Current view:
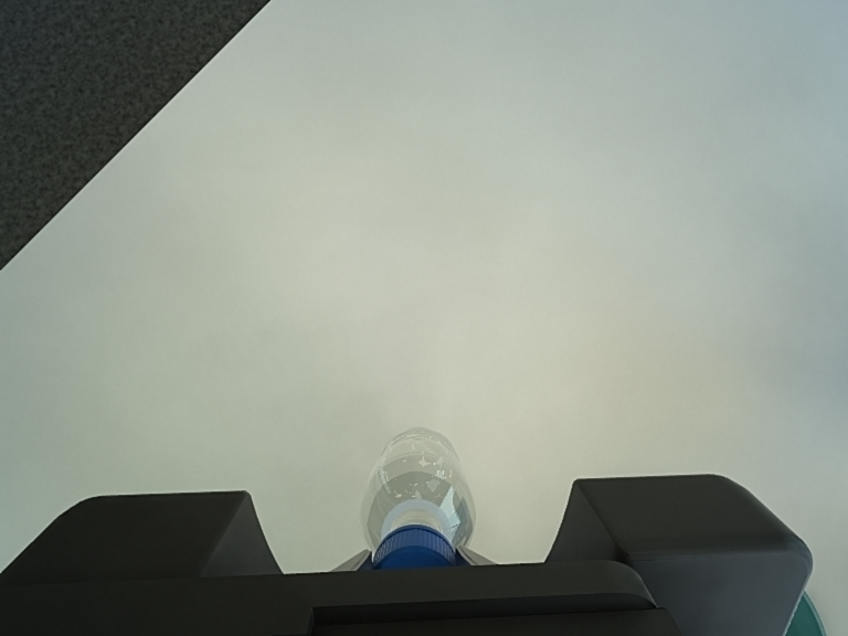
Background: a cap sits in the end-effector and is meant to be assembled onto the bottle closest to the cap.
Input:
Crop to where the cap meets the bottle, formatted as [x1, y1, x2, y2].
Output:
[300, 406, 530, 636]
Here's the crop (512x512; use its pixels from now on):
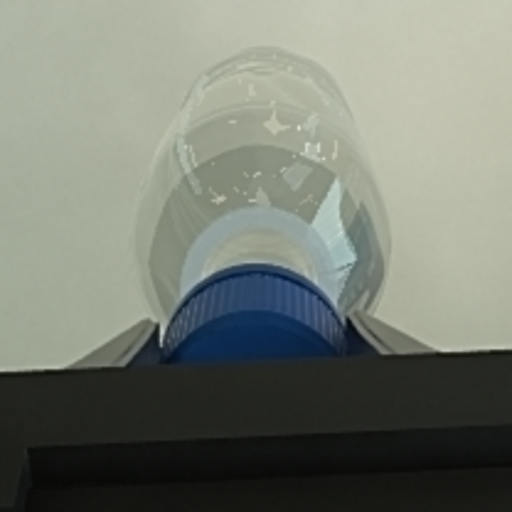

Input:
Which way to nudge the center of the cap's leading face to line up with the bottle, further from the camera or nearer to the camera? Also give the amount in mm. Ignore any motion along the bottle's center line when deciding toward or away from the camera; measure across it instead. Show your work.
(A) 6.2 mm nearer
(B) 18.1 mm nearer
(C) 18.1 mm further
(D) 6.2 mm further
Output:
Leading end at (255, 358), bottle at (258, 317)
Gap along the axis ≈ 28.0 mm
Pushed straight on, it lands at (258, 283)
Its miss has a component of 34.6 px nearer to the camera
Scale that way ≈ 5.55 px/mm
Offset = 34.6 / 5.55 = 6.2 mm
Answer: D

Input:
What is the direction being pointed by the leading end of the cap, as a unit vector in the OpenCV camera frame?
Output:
[-0.01, 0.03, 1.00]
